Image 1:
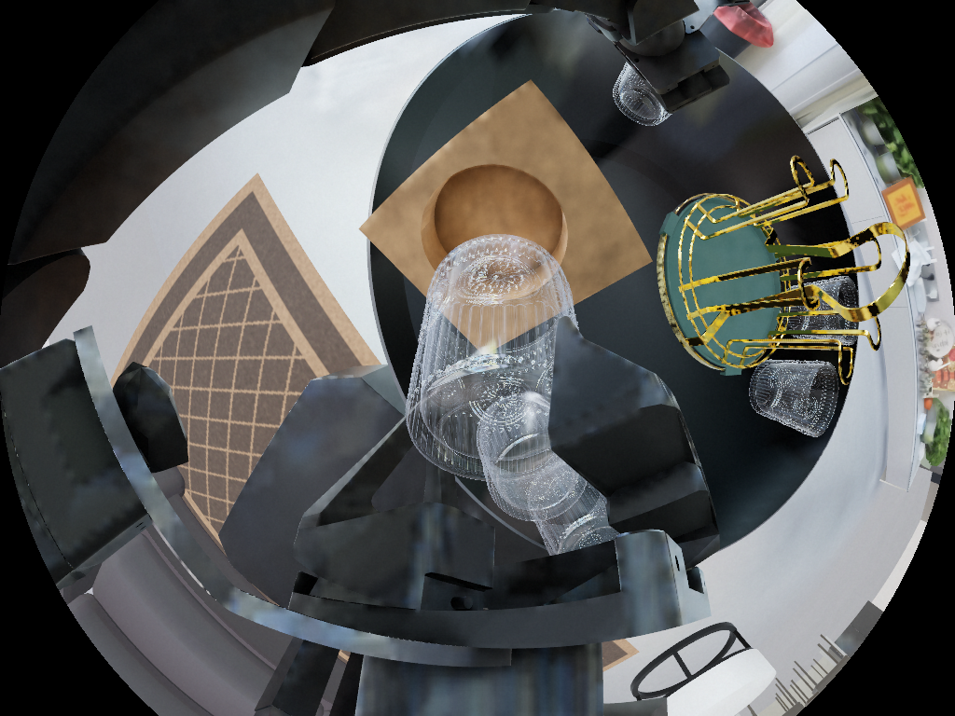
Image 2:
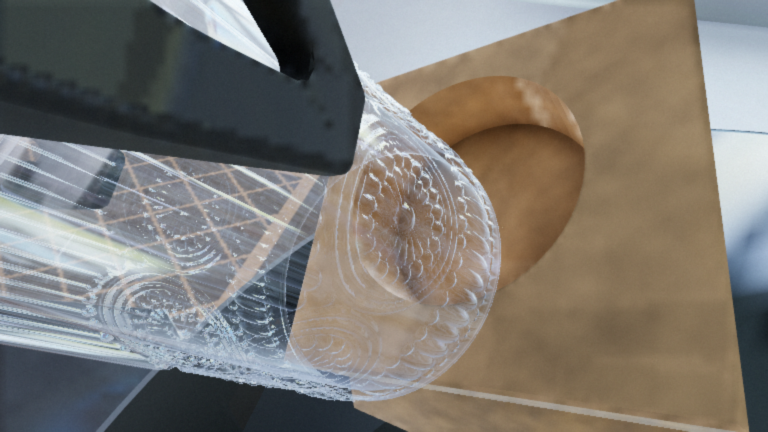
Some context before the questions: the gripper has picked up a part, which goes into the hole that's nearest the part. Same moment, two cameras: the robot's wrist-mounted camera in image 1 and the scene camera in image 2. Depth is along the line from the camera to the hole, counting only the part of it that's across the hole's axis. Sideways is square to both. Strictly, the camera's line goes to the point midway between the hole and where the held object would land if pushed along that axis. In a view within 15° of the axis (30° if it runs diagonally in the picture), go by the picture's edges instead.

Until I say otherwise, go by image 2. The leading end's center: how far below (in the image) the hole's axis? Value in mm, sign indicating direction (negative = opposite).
+34.3
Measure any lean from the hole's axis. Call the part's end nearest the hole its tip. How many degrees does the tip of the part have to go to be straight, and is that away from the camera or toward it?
5°, toward the camera
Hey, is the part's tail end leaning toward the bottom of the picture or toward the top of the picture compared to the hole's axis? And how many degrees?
1 deg down
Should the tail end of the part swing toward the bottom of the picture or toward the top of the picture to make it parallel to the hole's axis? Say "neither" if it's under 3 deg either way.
neither
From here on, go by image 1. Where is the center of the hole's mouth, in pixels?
[492, 237]
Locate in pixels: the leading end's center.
[499, 298]
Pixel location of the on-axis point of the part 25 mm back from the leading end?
[499, 323]
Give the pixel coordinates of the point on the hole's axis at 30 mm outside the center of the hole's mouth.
[486, 258]
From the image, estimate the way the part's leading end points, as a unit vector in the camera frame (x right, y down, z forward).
[0.05, -0.65, 0.76]
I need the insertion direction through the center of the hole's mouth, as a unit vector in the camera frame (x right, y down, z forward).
[0.14, -0.64, 0.75]
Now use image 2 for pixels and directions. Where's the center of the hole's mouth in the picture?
[450, 181]
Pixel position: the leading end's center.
[376, 262]
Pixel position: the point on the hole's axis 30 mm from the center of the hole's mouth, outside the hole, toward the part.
[399, 130]
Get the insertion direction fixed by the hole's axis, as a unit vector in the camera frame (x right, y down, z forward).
[0.57, 0.40, 0.72]
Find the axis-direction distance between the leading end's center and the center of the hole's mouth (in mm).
7.5
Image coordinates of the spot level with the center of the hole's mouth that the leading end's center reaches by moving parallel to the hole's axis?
[390, 270]
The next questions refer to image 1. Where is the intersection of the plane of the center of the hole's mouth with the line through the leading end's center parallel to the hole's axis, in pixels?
[500, 292]
